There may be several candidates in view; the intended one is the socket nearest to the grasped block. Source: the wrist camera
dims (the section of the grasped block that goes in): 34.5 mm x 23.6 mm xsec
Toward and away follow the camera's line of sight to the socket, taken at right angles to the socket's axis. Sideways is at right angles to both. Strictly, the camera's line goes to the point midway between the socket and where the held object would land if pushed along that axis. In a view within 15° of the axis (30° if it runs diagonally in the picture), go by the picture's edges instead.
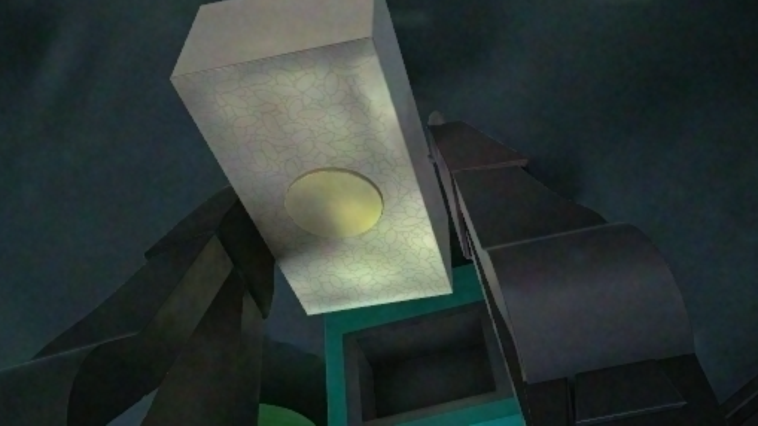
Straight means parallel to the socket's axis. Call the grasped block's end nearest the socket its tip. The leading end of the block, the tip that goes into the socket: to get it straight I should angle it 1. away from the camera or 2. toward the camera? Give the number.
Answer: 1
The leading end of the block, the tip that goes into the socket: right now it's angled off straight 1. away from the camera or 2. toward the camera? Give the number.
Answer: 2
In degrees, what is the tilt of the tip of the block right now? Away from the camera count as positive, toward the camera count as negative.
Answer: -2°
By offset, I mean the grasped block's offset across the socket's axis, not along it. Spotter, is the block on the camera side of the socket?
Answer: No
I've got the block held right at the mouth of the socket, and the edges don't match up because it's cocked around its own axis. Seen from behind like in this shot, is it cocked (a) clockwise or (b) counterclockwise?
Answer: a
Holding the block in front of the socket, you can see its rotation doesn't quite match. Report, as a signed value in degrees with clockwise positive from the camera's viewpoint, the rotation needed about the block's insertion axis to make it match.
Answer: -6 degrees
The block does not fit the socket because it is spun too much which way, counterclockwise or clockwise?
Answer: clockwise
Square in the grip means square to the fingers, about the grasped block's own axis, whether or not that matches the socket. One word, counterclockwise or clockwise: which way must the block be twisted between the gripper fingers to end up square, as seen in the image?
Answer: counterclockwise
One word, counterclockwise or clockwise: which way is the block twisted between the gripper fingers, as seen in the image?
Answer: clockwise
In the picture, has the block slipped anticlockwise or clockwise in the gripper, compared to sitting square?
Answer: clockwise
